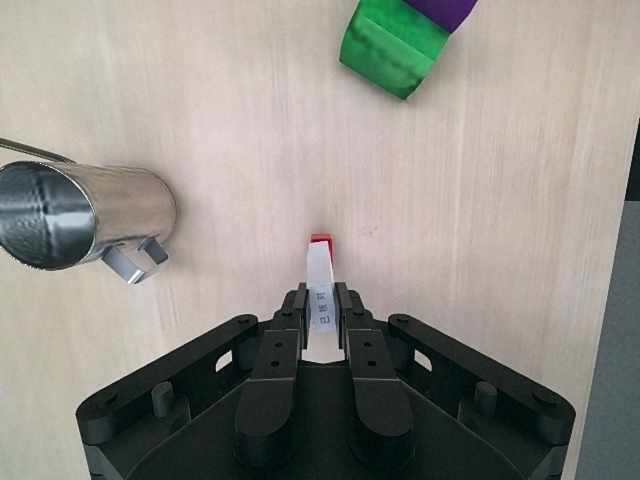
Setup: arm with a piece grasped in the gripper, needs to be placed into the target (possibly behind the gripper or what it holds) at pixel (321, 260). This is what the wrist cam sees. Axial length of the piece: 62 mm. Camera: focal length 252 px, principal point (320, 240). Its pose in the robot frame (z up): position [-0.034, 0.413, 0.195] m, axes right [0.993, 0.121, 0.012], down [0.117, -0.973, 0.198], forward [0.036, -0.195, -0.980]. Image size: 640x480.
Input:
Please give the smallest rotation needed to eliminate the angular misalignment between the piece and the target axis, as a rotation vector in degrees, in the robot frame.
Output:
[-11, -1, 0]
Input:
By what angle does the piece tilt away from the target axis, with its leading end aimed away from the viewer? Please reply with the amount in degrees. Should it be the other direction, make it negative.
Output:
-11
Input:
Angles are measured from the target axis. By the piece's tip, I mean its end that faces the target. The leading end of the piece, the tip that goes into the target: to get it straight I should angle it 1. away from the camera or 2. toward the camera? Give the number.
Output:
1
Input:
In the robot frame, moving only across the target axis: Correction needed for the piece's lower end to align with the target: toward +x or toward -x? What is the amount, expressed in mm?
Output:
0 mm
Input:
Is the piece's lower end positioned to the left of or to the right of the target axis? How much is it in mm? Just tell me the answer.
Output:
0 mm
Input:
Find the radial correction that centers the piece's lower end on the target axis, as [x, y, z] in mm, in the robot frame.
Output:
[0.4, -0.4, 0.0]
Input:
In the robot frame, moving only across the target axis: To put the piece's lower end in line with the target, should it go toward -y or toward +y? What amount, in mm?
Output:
0 mm
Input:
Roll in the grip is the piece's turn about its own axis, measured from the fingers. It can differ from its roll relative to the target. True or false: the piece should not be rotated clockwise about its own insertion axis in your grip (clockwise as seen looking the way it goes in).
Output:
False
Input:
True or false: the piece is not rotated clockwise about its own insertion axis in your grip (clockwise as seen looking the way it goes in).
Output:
True
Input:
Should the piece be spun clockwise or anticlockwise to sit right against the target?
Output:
clockwise
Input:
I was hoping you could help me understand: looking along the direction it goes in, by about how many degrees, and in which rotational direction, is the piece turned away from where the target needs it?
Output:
8° counterclockwise
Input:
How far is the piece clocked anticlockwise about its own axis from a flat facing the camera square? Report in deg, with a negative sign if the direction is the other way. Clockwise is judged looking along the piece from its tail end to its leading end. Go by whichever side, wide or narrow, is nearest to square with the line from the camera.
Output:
+7
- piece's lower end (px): (321, 261)
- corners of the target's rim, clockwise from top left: (311, 239), (331, 239), (331, 280), (313, 280)
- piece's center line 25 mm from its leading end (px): (322, 277)
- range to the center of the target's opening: 21.0 cm
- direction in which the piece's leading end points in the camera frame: [-0.01, -0.38, 0.92]
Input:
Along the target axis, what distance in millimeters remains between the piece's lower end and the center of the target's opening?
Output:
Hard to tell from this far: roughly 0 to 16 mm. A closer look would settle it.
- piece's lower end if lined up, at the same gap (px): (321, 261)
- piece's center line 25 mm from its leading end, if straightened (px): (322, 270)
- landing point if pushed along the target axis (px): (321, 259)
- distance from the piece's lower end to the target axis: 1 mm
